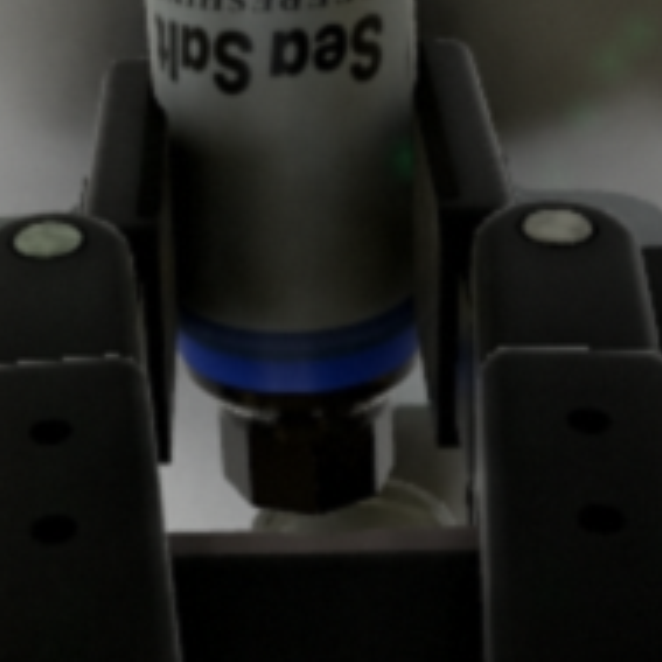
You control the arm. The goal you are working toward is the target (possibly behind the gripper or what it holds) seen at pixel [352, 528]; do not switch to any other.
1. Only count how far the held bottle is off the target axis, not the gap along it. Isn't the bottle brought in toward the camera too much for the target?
Yes

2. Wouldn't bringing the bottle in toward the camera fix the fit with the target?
No

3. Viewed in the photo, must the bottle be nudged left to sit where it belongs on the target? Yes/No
No

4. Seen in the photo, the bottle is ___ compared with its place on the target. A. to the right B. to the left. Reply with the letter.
B
